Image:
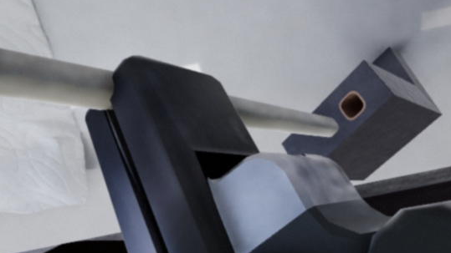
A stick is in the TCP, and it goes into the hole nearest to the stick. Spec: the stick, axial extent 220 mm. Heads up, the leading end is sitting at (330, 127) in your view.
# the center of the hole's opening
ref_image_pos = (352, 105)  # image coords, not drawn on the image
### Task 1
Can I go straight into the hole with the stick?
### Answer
Not yet. Swing the stick's back end 6° to the far side, pivoting on its leading end. Move the stick 9.0 mm toward the top of the picture. Then push it straight in.
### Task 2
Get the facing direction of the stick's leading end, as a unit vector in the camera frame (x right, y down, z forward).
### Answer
[0.57, 0.09, 0.81]
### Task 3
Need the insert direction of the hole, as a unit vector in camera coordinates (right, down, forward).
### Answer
[0.65, 0.12, 0.75]
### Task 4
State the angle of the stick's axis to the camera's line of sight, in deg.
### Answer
26
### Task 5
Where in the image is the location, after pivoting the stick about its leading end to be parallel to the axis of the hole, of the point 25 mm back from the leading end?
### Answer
(283, 118)
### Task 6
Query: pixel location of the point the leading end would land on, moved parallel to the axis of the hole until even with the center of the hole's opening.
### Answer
(345, 130)
